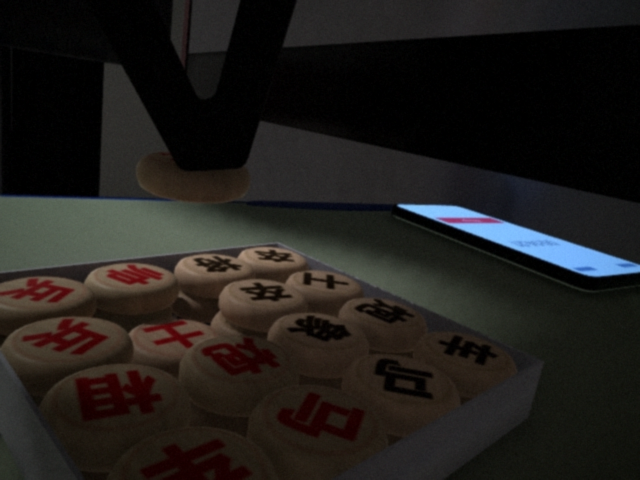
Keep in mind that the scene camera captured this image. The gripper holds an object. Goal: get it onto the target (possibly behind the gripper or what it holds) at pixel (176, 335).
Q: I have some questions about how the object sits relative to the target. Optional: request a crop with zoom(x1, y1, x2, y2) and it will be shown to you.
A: zoom(10, 70, 370, 430)
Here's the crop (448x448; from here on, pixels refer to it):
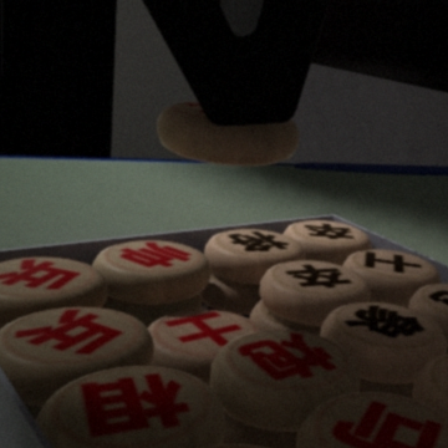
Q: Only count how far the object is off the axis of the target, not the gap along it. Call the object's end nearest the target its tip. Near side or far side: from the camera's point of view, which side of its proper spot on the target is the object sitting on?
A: Near side
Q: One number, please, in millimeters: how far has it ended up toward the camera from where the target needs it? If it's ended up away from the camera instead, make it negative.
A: +2.5 mm
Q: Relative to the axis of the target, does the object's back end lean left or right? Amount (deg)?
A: 1° left
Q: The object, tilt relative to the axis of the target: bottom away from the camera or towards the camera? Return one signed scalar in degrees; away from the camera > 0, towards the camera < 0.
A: 1
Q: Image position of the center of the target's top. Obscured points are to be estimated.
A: x=206, y=330
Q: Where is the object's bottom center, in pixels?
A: x=228, y=152
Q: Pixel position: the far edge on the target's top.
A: x=209, y=306
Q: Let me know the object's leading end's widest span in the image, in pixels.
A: 133
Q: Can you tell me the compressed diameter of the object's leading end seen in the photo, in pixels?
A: 28
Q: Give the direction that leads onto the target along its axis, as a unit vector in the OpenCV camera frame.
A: [-0.14, 0.96, 0.25]
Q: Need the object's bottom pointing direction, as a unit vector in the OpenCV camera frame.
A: [-0.14, 0.95, 0.27]
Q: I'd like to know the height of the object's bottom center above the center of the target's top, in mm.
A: 39.6
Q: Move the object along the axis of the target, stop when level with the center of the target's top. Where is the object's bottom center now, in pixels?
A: x=213, y=335
